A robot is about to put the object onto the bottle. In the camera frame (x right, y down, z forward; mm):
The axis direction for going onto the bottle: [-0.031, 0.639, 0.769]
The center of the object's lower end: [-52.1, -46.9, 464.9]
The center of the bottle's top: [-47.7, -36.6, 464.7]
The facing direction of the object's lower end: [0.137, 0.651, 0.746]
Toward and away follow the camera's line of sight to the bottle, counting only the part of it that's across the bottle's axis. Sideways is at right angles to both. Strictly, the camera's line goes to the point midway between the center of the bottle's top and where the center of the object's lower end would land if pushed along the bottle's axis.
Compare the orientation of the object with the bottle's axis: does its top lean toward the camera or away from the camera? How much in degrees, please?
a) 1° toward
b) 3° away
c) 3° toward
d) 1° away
b
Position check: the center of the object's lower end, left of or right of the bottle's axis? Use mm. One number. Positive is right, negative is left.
-3.6
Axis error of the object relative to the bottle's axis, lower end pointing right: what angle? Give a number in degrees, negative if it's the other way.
+9
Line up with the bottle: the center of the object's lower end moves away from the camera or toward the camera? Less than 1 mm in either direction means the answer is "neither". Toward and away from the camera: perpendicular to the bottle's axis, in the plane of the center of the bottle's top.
Toward
